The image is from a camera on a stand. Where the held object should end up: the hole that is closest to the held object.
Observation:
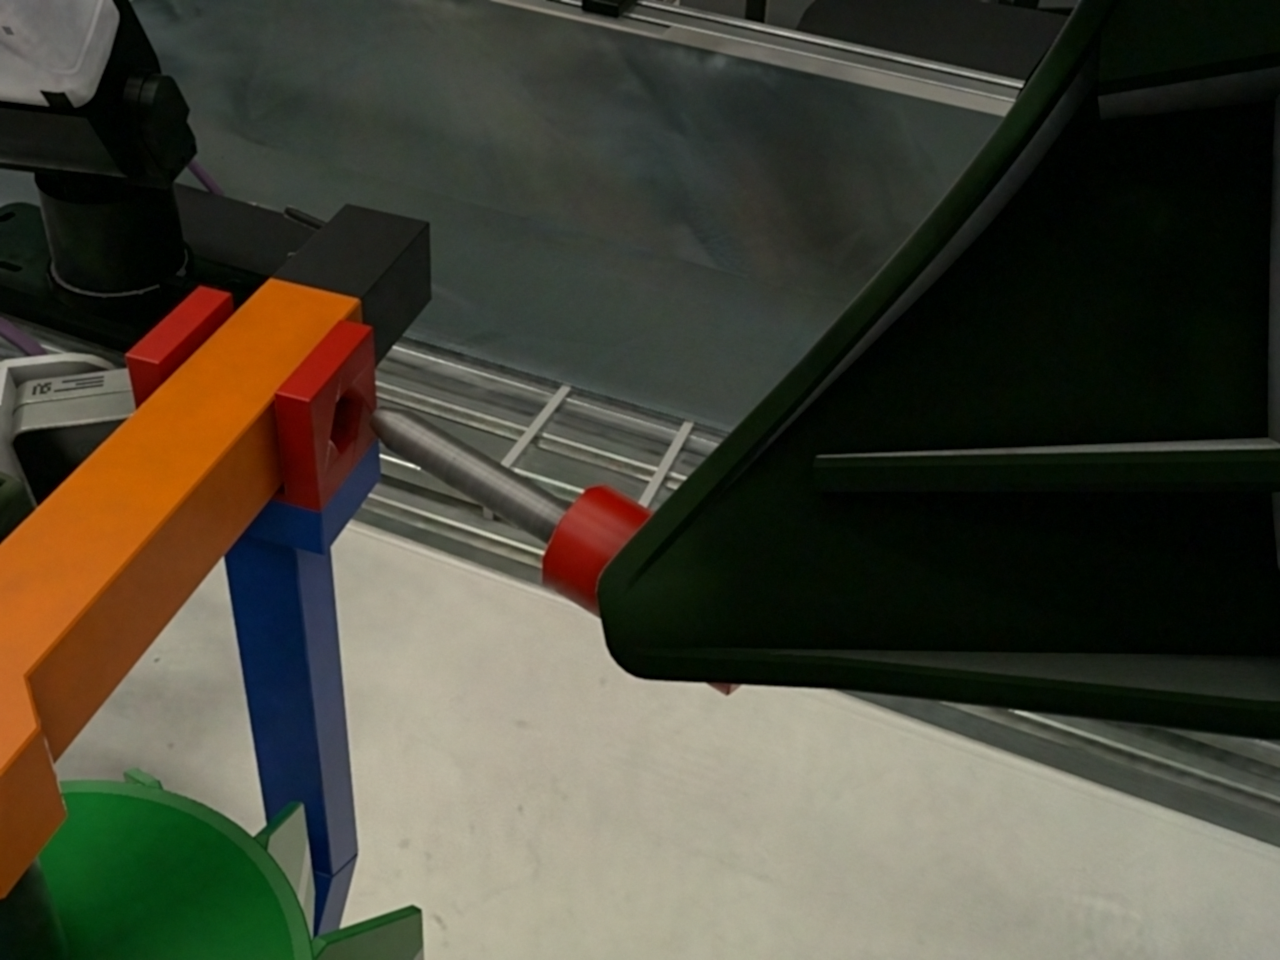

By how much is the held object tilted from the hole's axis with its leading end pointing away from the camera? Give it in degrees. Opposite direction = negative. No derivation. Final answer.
6
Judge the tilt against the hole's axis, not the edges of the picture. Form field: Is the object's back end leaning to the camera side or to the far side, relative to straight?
The back end leans 6° to the camera side.
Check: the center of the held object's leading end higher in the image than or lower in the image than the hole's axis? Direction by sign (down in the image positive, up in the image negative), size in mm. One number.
-1
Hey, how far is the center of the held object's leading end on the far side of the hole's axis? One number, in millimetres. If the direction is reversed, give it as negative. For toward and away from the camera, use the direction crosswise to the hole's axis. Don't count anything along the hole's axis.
5
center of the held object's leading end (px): [375, 416]
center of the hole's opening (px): [346, 418]
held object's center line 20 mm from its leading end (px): [496, 487]
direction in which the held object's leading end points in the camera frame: [-0.84, -0.48, 0.27]
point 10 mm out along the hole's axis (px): [417, 436]
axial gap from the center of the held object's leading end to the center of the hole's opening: 2 mm
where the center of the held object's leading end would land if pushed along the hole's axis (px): [362, 412]
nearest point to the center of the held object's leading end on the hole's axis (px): [360, 422]
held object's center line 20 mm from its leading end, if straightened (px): [515, 451]
